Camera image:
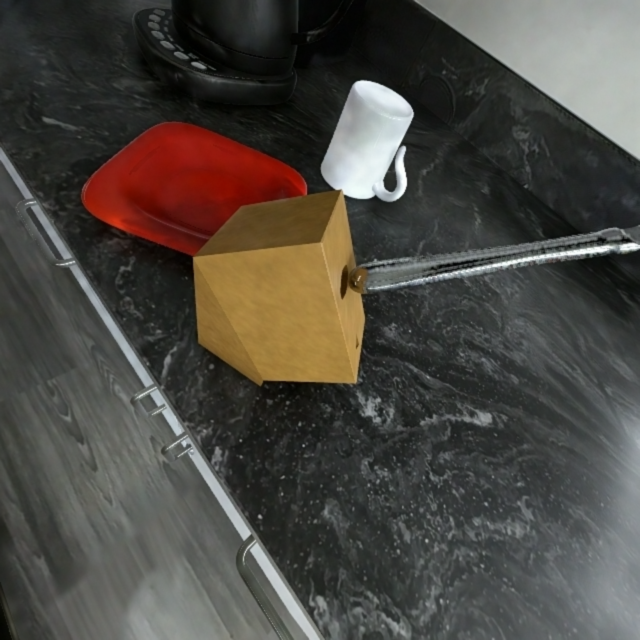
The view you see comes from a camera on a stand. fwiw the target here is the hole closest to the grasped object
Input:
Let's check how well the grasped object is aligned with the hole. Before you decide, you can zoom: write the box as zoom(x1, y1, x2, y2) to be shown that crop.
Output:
zoom(320, 190, 540, 410)
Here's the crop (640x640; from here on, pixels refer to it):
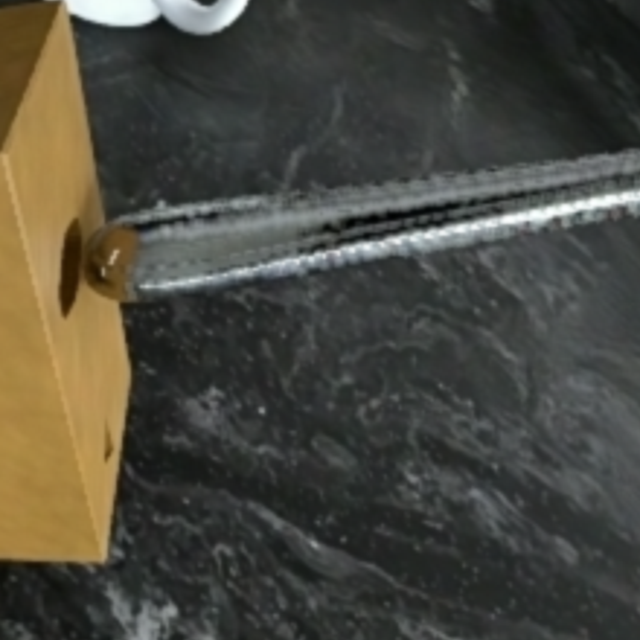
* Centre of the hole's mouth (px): [70, 266]
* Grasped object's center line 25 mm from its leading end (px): [229, 242]
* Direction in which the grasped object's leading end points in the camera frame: [-0.97, 0.12, 0.23]
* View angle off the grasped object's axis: 83°
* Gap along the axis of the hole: 0 mm
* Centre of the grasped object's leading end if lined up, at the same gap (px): [73, 265]
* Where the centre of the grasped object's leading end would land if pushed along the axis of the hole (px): [79, 264]
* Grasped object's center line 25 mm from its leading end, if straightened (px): [230, 254]
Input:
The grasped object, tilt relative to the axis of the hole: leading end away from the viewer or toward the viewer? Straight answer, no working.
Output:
Toward
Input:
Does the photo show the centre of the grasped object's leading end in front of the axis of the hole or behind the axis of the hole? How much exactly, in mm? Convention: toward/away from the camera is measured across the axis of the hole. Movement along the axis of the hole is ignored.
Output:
Can't tell exactly from this view: probably between 2 mm in front and 8 mm behind. I'd look again from closer, or from another side.
